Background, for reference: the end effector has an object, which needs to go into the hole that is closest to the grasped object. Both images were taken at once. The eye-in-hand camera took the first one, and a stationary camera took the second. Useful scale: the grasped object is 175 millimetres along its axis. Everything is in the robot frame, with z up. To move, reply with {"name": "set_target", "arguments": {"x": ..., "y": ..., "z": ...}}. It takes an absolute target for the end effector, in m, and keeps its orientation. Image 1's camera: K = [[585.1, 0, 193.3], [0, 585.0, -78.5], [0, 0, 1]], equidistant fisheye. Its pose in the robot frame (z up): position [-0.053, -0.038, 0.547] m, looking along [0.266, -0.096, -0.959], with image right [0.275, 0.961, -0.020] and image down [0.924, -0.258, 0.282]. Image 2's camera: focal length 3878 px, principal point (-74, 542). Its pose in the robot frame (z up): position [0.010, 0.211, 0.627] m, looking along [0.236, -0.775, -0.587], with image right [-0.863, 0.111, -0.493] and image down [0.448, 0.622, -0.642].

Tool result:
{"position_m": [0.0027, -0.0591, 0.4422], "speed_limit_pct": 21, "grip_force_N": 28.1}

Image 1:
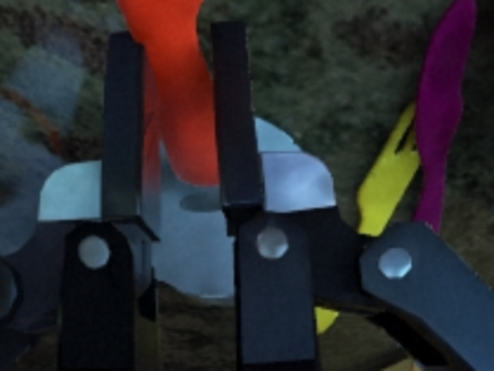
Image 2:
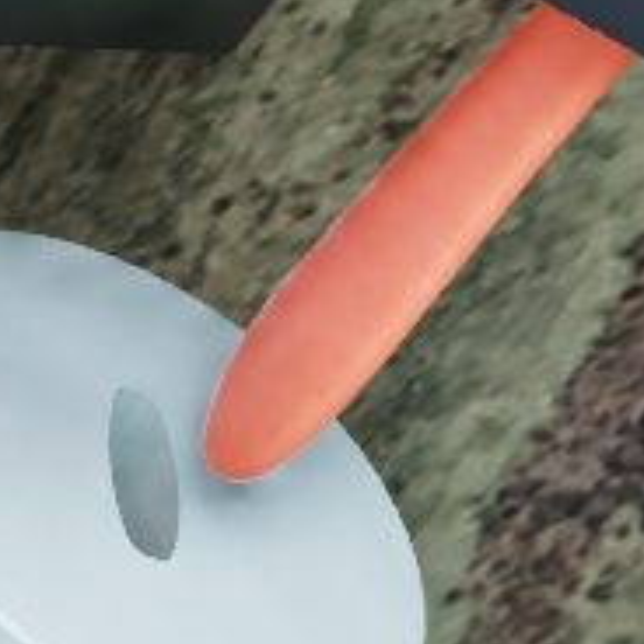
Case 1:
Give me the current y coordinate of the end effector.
-0.0591

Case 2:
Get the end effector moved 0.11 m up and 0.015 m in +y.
{"name": "set_target", "arguments": {"x": 0.0027, "y": -0.0441, "z": 0.5522}}
